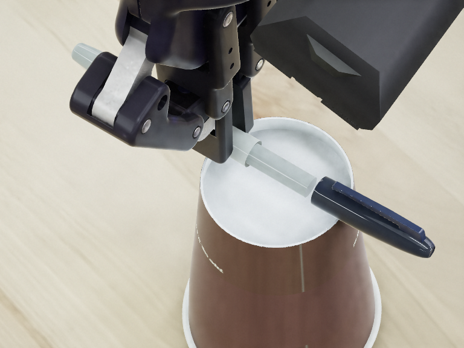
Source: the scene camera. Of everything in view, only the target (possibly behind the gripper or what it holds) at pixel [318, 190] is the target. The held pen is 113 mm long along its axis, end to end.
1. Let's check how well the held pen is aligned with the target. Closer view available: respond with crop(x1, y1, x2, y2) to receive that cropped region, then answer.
crop(240, 120, 350, 230)
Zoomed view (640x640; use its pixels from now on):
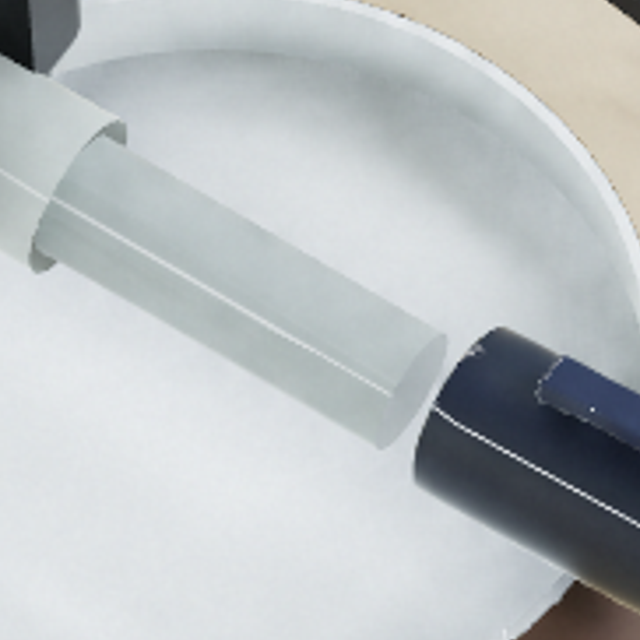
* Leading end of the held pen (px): [411, 391]
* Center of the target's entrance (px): [459, 406]
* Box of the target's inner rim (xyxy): [417, 337, 501, 475]
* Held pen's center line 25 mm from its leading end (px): [99, 208]
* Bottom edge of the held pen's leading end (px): [377, 450]
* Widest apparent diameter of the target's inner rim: 154 px
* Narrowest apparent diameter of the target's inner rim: 44 px
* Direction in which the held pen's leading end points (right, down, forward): [0.83, 0.49, -0.28]
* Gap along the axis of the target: 0.30 cm
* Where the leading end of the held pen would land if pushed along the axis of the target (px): [449, 412]
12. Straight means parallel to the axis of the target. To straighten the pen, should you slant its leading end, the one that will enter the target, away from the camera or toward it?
toward
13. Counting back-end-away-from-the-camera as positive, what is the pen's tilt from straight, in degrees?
-3 degrees
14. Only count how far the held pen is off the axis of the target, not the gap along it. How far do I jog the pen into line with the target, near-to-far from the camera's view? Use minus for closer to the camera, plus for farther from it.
+1.5 mm
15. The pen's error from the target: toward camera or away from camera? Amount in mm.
Toward camera, 1.5 mm.
